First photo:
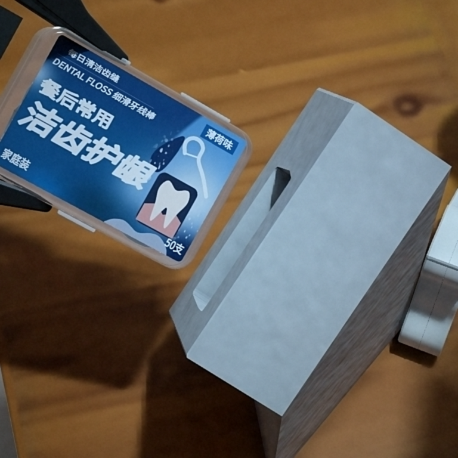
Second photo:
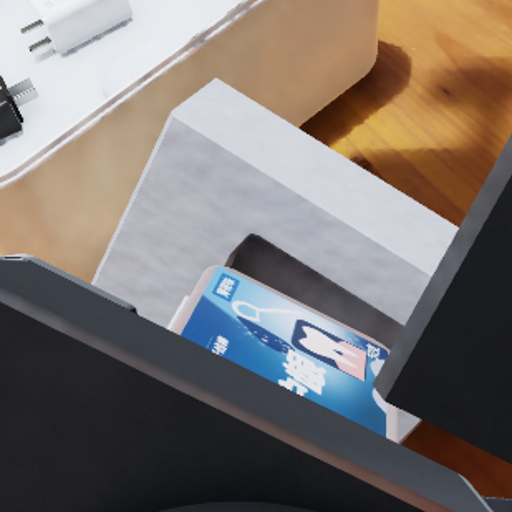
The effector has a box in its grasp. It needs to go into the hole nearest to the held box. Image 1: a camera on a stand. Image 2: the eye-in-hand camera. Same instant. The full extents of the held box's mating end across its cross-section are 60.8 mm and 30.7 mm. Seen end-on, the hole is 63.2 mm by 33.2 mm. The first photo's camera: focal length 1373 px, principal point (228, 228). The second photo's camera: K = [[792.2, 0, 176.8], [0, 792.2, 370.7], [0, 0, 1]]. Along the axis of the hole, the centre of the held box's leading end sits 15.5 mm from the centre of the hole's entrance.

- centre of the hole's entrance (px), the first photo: (241, 236)
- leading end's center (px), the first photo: (215, 203)
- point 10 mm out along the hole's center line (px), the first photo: (219, 222)
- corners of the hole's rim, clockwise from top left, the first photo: (278, 163), (294, 174), (201, 313), (191, 293)
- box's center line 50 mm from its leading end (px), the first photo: (102, 142)
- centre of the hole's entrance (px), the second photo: (309, 325)
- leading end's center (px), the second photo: (281, 344)
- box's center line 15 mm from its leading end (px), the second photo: (274, 368)
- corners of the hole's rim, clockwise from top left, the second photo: (246, 227), (431, 342), (367, 416), (197, 310)
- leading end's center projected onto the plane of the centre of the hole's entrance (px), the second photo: (292, 319)
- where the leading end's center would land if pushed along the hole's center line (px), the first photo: (247, 224)
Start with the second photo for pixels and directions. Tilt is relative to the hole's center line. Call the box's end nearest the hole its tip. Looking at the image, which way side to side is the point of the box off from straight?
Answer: Left
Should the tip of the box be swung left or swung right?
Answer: It should be swung right.
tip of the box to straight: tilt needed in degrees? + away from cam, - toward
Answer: -5°
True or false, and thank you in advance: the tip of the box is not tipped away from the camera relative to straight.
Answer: False
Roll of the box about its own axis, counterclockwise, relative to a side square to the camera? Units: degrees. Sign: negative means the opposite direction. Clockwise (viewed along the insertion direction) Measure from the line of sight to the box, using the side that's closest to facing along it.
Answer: -14
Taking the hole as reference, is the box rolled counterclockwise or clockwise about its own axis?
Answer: counterclockwise
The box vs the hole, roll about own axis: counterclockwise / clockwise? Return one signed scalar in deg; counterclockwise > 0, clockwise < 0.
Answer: +4
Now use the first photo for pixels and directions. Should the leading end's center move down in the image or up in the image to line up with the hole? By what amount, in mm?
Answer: down, 5.2 mm
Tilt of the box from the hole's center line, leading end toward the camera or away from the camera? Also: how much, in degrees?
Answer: away, 6 degrees
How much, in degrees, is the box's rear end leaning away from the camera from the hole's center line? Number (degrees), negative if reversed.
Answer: -6
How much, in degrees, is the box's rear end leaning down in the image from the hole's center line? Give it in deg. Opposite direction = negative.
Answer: +4
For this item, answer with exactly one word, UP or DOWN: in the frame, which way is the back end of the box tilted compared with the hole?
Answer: DOWN
